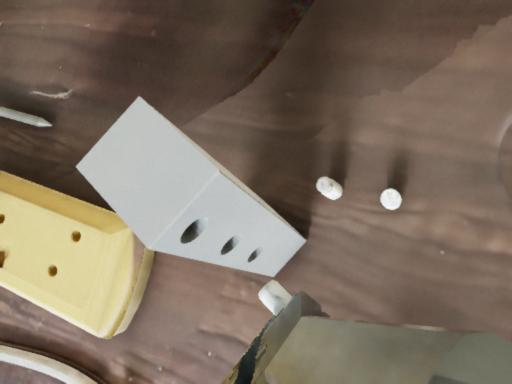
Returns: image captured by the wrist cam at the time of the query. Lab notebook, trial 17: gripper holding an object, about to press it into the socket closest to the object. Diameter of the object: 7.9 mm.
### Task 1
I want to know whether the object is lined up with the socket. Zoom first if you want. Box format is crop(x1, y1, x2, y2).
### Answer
crop(150, 180, 300, 330)
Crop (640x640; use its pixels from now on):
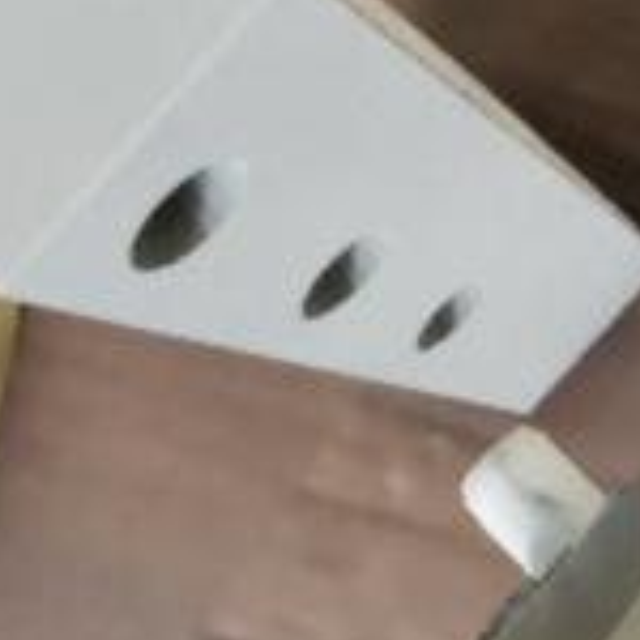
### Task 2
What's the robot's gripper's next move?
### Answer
Swing the object's tail end 4° away from the camera, pivoting on its leading end. Move the object 1.7 mm right and 9.7 mm away from the camera. Then guide it straight in.
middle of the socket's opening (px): (346, 274)
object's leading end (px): (496, 461)
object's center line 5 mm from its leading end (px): (549, 517)
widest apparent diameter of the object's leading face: 104 px
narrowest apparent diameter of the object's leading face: 28 px
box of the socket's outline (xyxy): [300, 229, 391, 319]
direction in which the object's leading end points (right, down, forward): [-0.66, -0.62, 0.43]
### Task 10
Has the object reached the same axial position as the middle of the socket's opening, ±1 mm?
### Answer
no
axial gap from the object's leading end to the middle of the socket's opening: 19.7 mm
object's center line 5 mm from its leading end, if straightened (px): (551, 516)
